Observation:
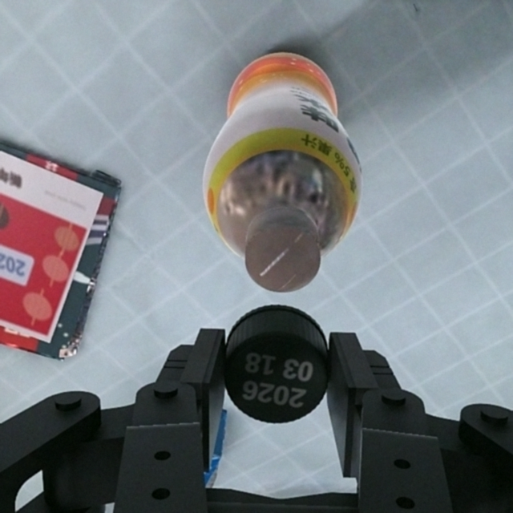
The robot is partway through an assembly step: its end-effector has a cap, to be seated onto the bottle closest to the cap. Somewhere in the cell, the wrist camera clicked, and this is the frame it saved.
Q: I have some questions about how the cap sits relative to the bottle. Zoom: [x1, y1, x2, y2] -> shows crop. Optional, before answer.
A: [110, 130, 420, 440]
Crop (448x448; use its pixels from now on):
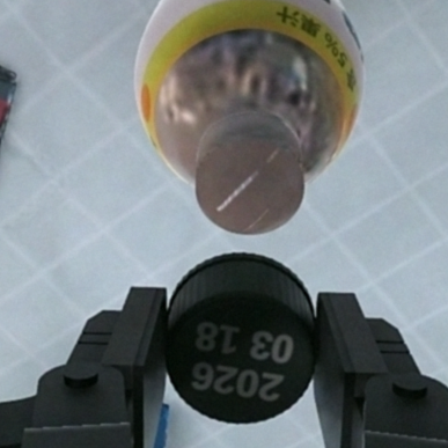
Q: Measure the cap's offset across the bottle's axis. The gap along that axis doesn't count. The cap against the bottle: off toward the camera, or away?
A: away
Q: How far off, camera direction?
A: 14.9 mm too far from the camera.
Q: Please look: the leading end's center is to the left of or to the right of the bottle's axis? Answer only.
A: Left
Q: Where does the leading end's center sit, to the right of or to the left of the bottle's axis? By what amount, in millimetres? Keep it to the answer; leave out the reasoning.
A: 2.2 mm left
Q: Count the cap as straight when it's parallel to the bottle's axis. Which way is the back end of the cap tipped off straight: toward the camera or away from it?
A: The back end is tipped toward the camera.
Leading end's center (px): (240, 319)
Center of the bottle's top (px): (249, 189)
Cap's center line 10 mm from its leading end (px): (240, 344)
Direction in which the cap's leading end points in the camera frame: [0.04, -0.32, 0.95]
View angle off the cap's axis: 29°
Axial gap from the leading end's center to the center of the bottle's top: 27.8 mm
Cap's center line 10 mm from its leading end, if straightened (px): (240, 352)
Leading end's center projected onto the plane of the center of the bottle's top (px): (240, 243)
